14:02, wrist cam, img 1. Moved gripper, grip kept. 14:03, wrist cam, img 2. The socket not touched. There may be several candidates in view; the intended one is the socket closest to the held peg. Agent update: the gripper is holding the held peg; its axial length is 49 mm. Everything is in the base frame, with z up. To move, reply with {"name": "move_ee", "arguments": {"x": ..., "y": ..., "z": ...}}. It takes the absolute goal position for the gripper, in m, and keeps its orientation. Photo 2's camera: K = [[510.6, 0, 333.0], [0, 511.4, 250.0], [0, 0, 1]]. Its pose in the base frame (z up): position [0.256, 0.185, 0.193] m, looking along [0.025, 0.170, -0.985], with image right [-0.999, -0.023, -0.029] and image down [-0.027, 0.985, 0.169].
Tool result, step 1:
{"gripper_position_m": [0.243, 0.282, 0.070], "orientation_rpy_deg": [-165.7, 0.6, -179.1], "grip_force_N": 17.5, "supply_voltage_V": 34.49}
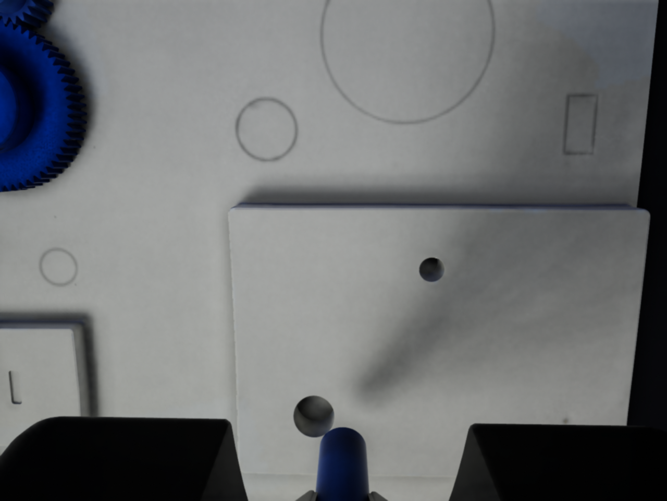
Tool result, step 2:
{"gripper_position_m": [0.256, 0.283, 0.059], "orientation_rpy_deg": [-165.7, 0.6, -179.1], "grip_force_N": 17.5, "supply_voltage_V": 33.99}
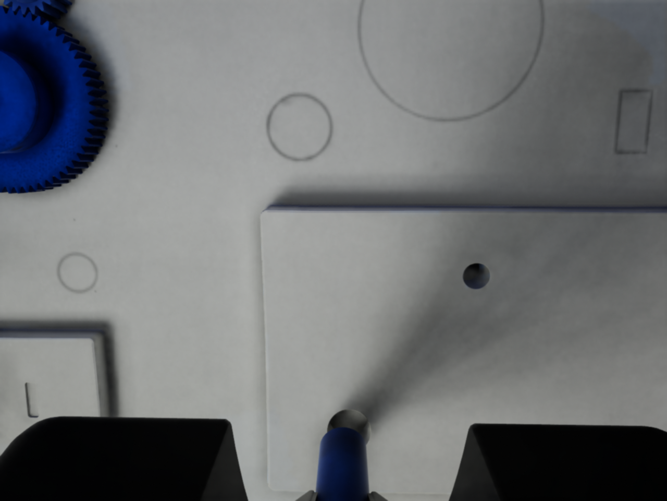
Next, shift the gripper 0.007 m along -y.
{"name": "move_ee", "arguments": {"x": 0.256, "y": 0.276, "z": 0.059}}
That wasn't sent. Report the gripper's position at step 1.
[0.243, 0.282, 0.070]
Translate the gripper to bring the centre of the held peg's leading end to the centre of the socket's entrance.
{"name": "move_ee", "arguments": {"x": 0.254, "y": 0.283, "z": 0.049}}
